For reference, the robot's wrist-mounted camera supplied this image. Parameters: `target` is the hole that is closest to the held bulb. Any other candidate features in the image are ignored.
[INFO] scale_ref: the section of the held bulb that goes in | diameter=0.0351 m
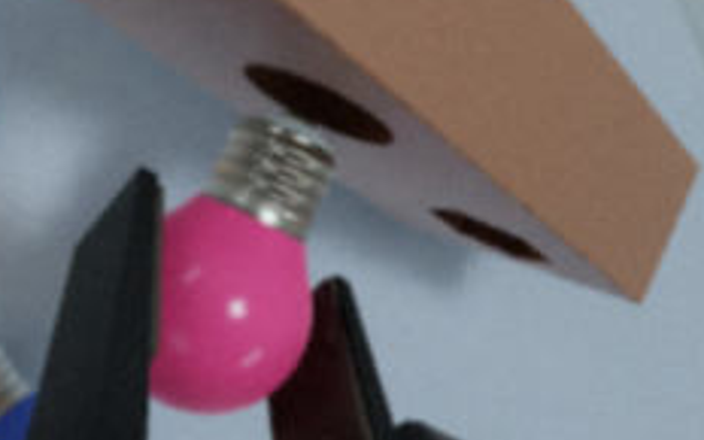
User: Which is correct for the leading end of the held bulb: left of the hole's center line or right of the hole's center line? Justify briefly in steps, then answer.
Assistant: Leading end at [301, 115], hole at [317, 105]
Gap along the axis ≈ 4.2 mm
Pushed straight in, it lands at [309, 98]
Its miss has a component of 9.7 px left
Scale that way ≈ 4.56 px/mm
Offset = 9.7 / 4.56 = 2.1 mm
=> Left
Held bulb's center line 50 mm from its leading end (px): [199, 326]
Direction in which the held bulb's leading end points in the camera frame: [0.44, -0.89, 0.11]
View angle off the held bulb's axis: 79°
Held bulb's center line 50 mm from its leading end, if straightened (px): [196, 324]
